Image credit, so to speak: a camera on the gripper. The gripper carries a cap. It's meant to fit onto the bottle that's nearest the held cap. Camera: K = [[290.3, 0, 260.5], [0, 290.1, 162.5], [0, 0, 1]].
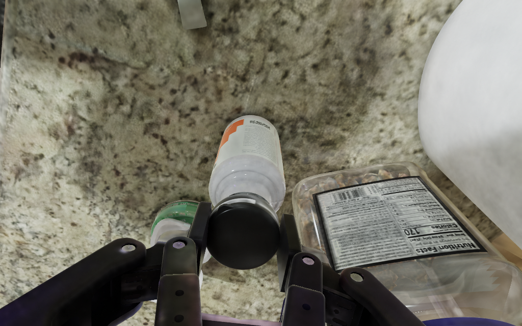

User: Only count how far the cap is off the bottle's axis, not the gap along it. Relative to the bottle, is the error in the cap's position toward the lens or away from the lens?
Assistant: Away from the lens

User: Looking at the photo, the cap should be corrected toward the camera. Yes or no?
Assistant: Yes

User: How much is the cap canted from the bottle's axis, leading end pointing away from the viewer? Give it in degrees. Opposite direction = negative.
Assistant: 9.3

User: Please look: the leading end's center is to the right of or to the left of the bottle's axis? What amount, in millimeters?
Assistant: left, 0.5 mm

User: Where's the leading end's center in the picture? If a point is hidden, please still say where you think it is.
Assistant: [243, 225]

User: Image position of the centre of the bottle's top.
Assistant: [245, 214]

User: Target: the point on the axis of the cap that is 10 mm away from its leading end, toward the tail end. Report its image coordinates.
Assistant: [242, 235]

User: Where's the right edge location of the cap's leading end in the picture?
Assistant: [278, 228]

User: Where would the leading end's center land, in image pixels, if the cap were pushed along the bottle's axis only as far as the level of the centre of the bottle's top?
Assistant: [244, 219]

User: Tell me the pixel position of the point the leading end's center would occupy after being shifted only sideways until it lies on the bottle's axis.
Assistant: [244, 220]

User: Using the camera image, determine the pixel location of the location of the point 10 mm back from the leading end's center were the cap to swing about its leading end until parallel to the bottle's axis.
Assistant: [242, 237]
